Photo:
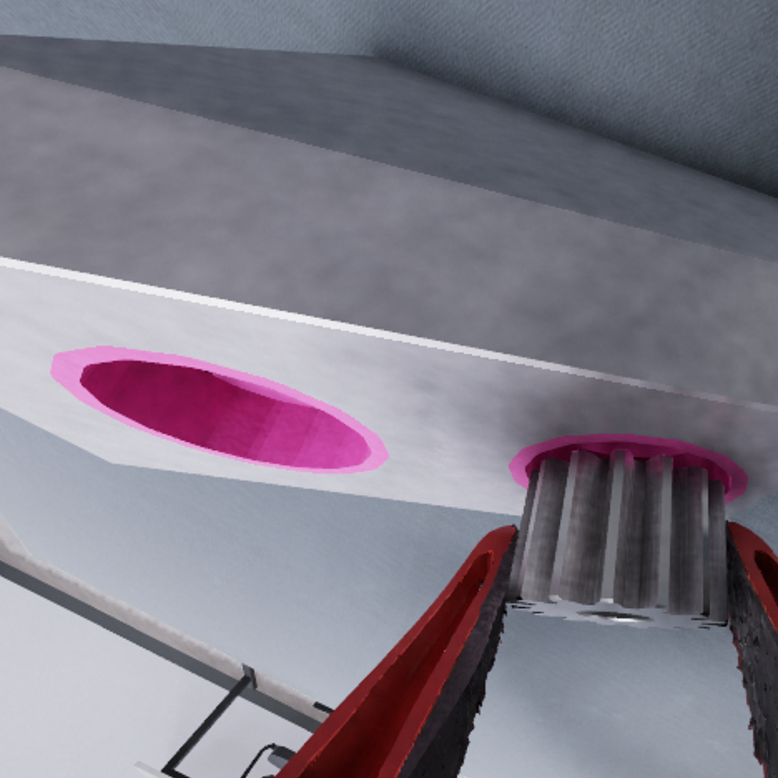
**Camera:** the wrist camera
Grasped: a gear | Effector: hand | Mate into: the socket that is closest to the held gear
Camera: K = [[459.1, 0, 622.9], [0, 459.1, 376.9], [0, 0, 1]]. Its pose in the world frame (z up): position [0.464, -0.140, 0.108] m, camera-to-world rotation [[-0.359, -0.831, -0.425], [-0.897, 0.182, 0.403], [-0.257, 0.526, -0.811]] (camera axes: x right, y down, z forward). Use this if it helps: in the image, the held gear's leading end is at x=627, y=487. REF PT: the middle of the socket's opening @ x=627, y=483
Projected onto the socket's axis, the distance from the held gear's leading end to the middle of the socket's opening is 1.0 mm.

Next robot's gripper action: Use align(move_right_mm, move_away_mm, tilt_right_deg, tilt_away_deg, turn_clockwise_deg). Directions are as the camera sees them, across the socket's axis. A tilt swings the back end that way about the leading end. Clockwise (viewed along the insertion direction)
align(0.1, 0.2, 1, 1, 0)
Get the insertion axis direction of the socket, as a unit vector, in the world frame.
[0.46, 0.00, -0.89]
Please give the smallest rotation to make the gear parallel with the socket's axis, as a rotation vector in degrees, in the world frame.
[1, -1, 0]
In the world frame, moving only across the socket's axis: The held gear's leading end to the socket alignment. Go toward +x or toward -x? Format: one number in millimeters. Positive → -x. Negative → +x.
0.2
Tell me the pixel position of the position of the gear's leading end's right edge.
x=723, y=495
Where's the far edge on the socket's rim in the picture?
x=625, y=511
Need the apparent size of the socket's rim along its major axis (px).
206
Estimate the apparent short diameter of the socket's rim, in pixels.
69
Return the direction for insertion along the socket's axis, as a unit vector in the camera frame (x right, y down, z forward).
[0.06, -0.85, 0.53]
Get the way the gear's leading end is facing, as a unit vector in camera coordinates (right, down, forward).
[0.08, -0.84, 0.54]
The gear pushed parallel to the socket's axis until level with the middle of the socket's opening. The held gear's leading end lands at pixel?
x=627, y=483
